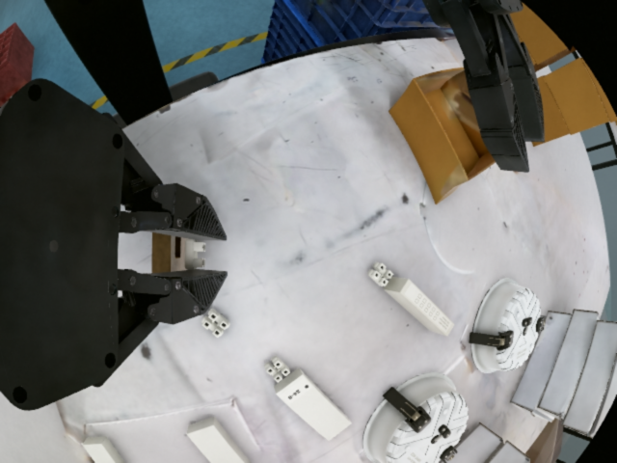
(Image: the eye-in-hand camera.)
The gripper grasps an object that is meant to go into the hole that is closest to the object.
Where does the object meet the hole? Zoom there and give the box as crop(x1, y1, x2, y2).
crop(120, 180, 240, 300)
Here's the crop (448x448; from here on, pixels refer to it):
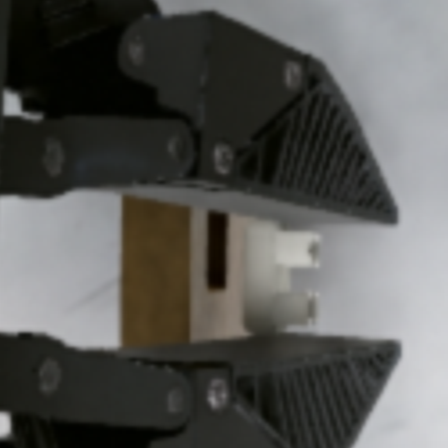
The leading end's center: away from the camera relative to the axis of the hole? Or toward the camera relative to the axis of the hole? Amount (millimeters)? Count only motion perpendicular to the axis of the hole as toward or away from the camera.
Unclear from this view: probably between 9.0 mm toward and 6.0 mm away. I'd look again from closer, or from another side.
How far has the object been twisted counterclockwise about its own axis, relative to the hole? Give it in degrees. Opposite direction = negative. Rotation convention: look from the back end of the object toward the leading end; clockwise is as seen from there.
-0.7
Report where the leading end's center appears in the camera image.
[248, 277]
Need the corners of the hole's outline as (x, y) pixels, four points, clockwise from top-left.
[209, 163], [229, 173], [227, 290], [205, 291]
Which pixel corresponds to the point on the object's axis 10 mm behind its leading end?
[295, 278]
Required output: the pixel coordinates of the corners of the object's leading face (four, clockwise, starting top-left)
[242, 219], [258, 225], [255, 330], [239, 333]
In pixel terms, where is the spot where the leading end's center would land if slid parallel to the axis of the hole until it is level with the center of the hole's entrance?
[213, 276]
